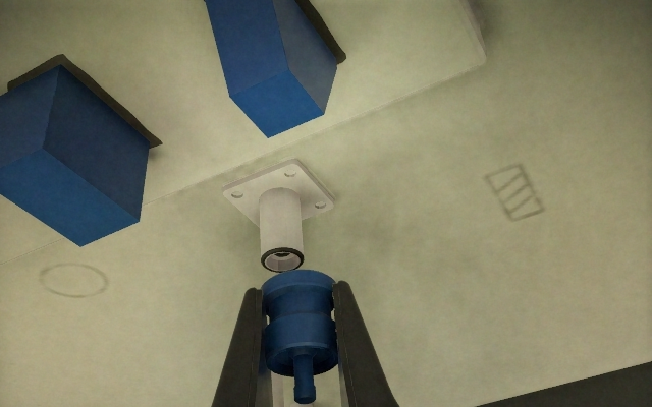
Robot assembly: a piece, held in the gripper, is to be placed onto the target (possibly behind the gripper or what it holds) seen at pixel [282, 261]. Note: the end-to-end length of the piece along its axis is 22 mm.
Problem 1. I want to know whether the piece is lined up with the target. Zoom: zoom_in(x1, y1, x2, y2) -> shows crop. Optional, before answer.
zoom_in(170, 157, 420, 407)
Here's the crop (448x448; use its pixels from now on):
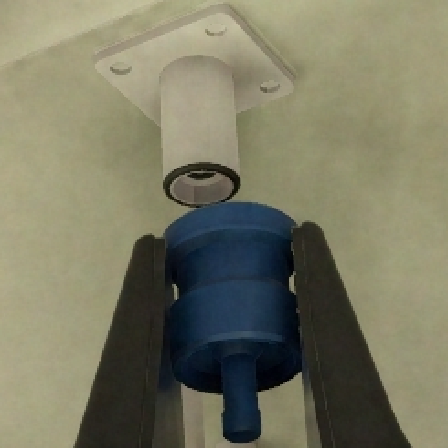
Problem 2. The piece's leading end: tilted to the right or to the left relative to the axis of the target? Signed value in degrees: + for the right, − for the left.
0
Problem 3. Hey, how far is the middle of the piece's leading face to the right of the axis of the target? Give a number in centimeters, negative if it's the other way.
0.3
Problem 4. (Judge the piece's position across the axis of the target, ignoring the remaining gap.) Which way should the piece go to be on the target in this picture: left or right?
left
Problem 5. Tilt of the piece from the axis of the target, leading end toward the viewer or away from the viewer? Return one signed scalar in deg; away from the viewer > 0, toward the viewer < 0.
1
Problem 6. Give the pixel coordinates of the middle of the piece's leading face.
[230, 236]
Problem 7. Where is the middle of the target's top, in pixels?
[201, 188]
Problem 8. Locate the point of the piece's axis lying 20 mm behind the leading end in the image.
[241, 414]
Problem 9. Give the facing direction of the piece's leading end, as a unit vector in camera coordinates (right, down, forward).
[-0.08, -0.79, 0.61]
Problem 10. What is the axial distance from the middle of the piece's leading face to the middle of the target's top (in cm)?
0.6 cm
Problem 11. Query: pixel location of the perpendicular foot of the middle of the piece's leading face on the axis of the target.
[204, 239]
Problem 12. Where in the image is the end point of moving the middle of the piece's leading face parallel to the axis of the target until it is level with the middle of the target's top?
[227, 184]
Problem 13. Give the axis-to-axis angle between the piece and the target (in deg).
1°
